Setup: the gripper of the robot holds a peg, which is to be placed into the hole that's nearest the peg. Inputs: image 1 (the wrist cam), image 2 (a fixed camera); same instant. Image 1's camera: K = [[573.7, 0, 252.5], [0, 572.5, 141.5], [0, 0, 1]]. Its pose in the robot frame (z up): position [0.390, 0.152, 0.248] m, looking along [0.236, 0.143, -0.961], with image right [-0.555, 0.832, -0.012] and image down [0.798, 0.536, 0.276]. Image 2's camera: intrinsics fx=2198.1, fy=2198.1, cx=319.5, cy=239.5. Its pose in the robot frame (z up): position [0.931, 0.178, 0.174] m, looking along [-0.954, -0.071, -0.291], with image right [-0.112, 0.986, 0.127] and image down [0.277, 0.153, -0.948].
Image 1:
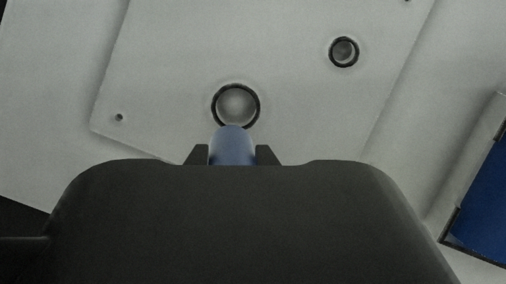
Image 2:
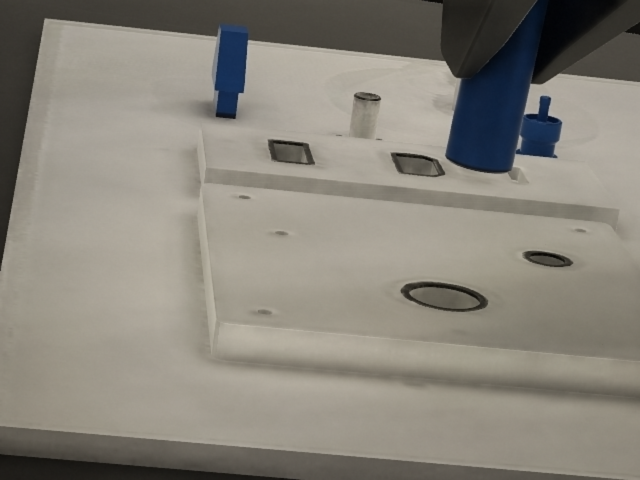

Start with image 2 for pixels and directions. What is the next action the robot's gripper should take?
Swing the peg's back end 3.1 degrees left, pivoting on its leading end. Move the peg 0.30 cm left and 0.53 cm away from the camera. Then slide it straight in.
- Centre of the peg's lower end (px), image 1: (231, 145)
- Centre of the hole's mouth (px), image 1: (235, 108)
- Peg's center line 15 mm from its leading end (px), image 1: (231, 157)
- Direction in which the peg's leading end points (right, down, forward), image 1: [-0.05, -0.28, 0.96]
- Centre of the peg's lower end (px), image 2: (478, 164)
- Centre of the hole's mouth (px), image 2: (444, 296)
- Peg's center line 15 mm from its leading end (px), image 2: (491, 100)
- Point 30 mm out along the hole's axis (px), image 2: (463, 174)
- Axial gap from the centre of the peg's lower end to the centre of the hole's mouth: 3.42 cm
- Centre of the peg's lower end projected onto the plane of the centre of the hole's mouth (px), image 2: (456, 305)
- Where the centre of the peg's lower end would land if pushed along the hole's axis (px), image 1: (235, 122)
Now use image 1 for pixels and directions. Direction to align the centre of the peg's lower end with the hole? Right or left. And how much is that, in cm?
0.04 cm right
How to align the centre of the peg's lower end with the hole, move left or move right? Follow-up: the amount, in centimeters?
0.04 cm right
